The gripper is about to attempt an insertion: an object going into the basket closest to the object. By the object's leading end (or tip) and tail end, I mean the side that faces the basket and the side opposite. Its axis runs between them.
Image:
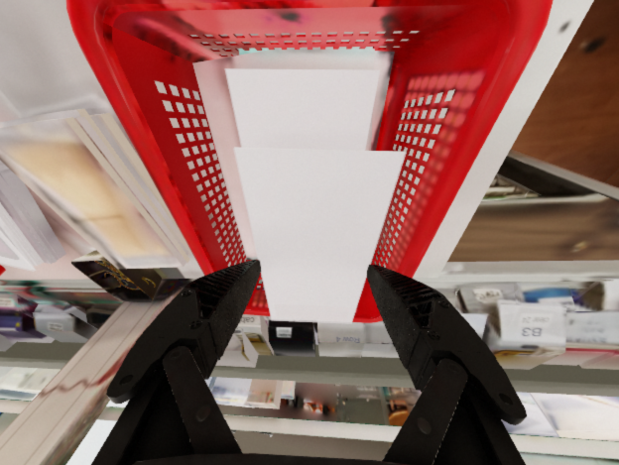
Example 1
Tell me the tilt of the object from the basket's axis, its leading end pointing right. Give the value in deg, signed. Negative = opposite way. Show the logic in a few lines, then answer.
Leading end at [313, 265]
10 mm back along its center line: [313, 275]
If it were straight, that would be at [313, 275]
The difference has a component of 0.3 px right
At about 1.3 px/mm, that's 0.3 / 1.3 = 0.2 mm
Its tail end leans asin(0.2 / 10) = 1° that way, so its leading end points left
Final answer: -1
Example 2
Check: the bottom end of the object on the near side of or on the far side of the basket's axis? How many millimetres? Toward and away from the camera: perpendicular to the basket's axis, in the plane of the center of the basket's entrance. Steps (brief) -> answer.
Leading end at [313, 265], basket at [300, 235]
Gap along the axis ≈ 4.4 mm
Pushed straight in, it lands at [314, 261]
Its miss has a component of 24.9 px to the far side
Scale that way ≈ 0.93 px/mm
Offset = 24.9 / 0.93 = 26.8 mm
Final answer: far side, 26.8 mm
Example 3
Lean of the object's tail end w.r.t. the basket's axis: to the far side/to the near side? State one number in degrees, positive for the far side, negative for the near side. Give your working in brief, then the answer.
Leading end at [313, 265]
10 mm back along its center line: [313, 275]
If it were straight, that would be at [313, 275]
The difference has a component of 0.1 px to the near side
At about 0.84 px/mm, that's 0.1 / 0.84 = 0.1 mm
Its tail end leans asin(0.1 / 10) = 1° that way, so its leading end points to the far side
Final answer: -1
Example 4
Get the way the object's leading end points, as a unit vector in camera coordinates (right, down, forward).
[0.03, -0.62, 0.78]
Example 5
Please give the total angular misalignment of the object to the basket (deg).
2°
